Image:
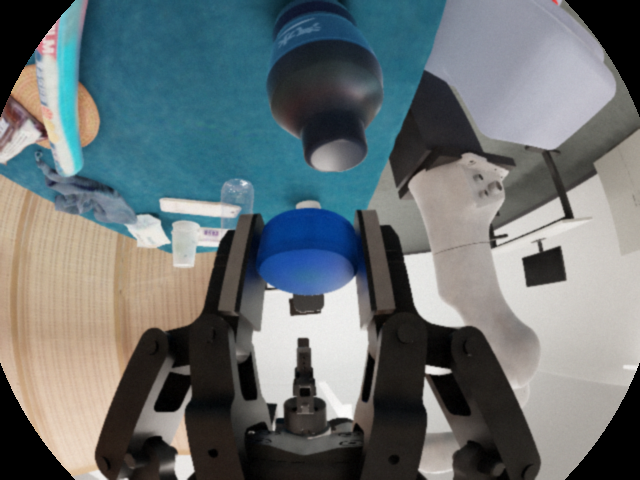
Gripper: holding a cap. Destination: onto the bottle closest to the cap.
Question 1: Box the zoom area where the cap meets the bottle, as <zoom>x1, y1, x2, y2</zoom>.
<zoom>190, 100, 430, 340</zoom>
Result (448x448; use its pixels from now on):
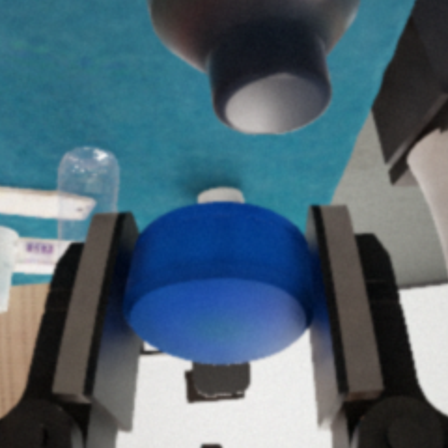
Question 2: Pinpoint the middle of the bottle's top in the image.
[273, 107]
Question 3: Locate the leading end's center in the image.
[221, 261]
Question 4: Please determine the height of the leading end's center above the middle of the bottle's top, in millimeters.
35.5
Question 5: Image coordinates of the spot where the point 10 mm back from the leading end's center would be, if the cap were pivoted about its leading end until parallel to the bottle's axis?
[225, 312]
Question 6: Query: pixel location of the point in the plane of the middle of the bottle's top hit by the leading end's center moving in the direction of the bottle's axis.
[209, 109]
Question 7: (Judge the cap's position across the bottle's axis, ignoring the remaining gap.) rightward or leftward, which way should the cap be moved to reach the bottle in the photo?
rightward
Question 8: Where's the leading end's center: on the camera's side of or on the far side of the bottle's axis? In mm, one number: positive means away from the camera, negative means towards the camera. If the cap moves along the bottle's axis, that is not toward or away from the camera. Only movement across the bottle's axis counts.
-2.3
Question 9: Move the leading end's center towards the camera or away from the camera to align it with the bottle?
away
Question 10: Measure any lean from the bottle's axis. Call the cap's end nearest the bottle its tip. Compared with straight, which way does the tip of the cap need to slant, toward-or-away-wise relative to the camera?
Toward the camera
